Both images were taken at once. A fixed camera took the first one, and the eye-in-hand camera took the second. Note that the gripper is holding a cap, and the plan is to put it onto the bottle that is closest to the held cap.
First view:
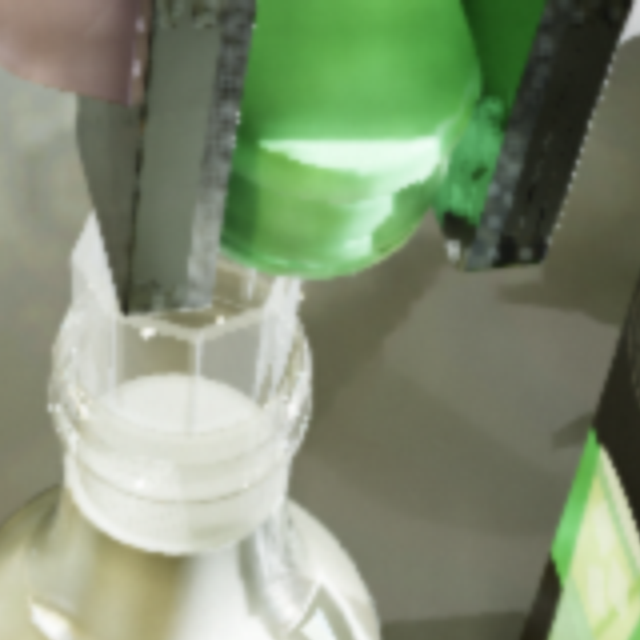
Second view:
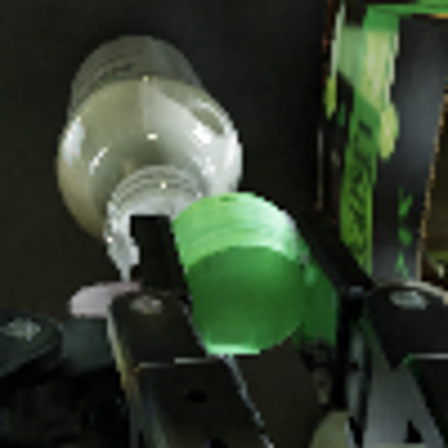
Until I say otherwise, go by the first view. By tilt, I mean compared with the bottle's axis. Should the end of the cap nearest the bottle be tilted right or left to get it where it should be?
right

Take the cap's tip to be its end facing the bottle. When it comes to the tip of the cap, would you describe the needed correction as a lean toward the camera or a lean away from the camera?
Toward

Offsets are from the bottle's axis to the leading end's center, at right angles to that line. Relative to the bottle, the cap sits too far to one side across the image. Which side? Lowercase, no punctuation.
right

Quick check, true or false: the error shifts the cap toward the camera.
False

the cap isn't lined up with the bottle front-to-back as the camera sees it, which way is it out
back, away from the camera

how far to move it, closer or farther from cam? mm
closer, 8 mm
